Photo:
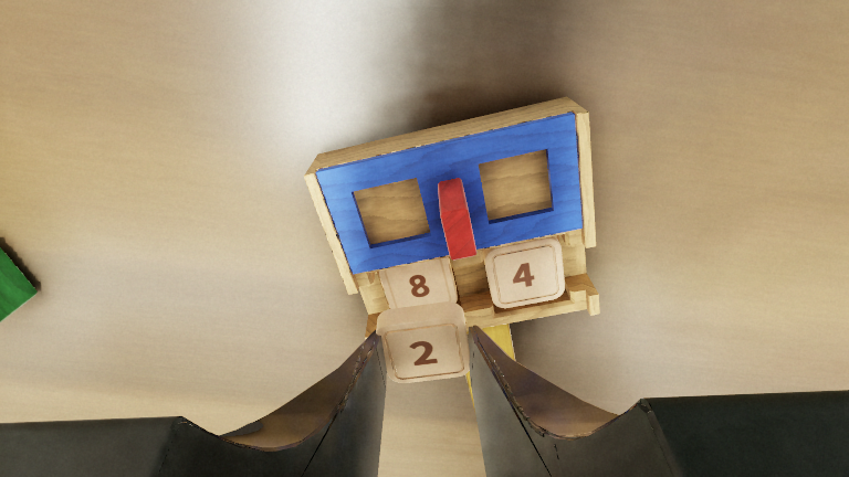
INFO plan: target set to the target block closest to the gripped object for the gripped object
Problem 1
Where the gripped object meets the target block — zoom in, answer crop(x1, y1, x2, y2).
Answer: crop(310, 190, 520, 400)
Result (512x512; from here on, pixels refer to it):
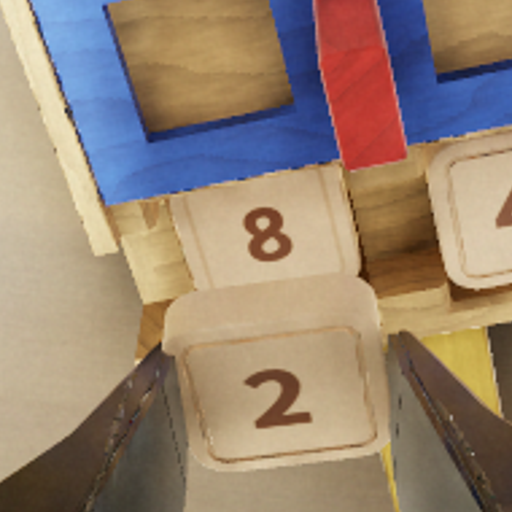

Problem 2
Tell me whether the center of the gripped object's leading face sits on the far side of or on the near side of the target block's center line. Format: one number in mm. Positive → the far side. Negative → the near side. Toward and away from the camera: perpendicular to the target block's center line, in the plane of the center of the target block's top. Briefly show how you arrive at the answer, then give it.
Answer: Leading end at (280, 355), target block at (265, 233)
Gap along the axis ≈ 31.7 mm
Pushed straight on, it lands at (279, 224)
Its miss has a component of 9.5 px to the near side
Scale that way ≈ 5.13 px/mm
Offset = 9.5 / 5.13 = 1.9 mm
Answer: -1.9

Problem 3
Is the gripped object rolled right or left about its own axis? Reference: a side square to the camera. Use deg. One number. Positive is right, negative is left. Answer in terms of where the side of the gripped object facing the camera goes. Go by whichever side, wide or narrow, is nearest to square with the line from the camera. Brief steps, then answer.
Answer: Across its leading end, its midline runs from (179, 368) to (382, 342)
Square to the camera, that would run from (177, 357) to (383, 352)
So it's rolled about 8° left
Answer: -8

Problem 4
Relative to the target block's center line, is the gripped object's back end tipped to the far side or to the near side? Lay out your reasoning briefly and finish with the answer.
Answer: If it were straight, the gripped object would be seen about 41° from end-on
It's seen about 46° from end-on
Its back end leans 46 - 41 = 5° to the far side, so its leading end points to the near side
Answer: far side

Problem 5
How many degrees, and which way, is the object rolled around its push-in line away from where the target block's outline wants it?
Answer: 4° clockwise.

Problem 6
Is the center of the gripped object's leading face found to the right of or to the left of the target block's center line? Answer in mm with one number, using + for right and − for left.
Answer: 2.3

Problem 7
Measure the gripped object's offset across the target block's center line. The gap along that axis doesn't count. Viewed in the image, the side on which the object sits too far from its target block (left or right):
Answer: Right

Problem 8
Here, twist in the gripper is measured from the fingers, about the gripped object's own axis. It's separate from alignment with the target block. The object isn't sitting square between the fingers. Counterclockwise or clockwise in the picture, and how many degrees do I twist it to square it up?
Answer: Clockwise, 7°
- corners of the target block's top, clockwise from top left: (156, 178), (332, 142), (367, 286), (203, 317)
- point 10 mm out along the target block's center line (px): (264, 270)
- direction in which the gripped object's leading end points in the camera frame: [-0.02, -0.56, 0.83]
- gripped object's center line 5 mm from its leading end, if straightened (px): (280, 380)
